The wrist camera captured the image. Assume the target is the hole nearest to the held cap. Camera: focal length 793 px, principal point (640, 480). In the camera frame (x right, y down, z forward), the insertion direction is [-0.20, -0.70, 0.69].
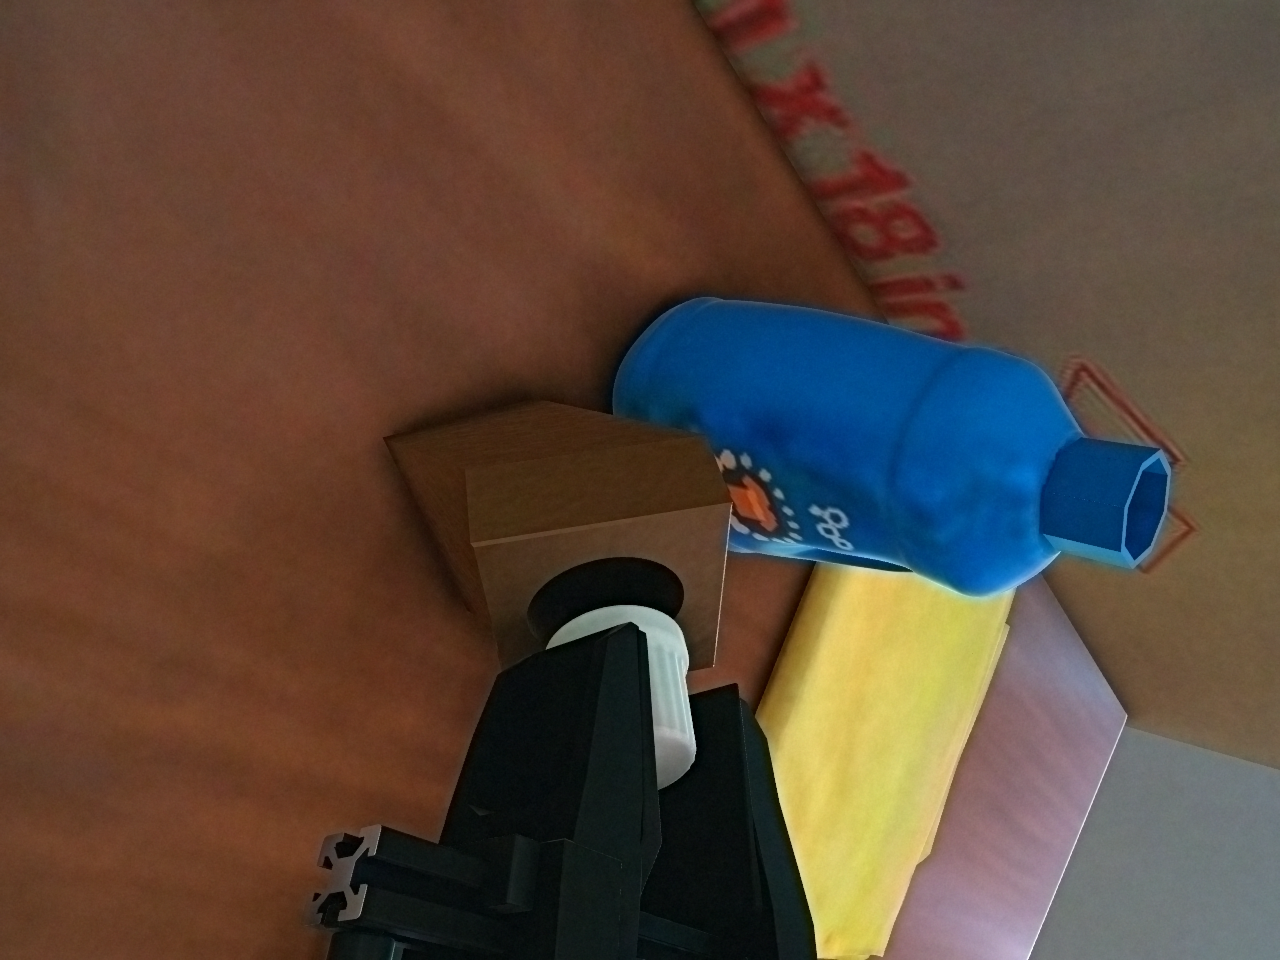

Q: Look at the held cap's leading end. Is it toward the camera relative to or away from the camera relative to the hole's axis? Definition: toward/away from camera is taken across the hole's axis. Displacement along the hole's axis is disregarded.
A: away
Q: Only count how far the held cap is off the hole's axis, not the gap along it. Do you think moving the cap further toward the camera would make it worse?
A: No
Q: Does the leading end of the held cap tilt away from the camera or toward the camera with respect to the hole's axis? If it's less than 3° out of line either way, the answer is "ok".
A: away
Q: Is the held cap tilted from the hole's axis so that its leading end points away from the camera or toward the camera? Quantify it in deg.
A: away, 4.4°
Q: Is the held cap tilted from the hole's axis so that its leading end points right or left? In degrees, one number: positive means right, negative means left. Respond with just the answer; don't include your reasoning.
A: +1.5
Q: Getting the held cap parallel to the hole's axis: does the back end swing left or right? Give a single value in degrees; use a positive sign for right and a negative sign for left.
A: +1.5
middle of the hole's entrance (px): (606, 609)
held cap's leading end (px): (614, 648)
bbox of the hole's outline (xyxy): [527, 557, 684, 654]
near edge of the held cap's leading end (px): (604, 603)
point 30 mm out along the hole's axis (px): (639, 764)
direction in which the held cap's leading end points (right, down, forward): [-0.17, -0.65, 0.74]
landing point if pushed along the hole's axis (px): (609, 628)
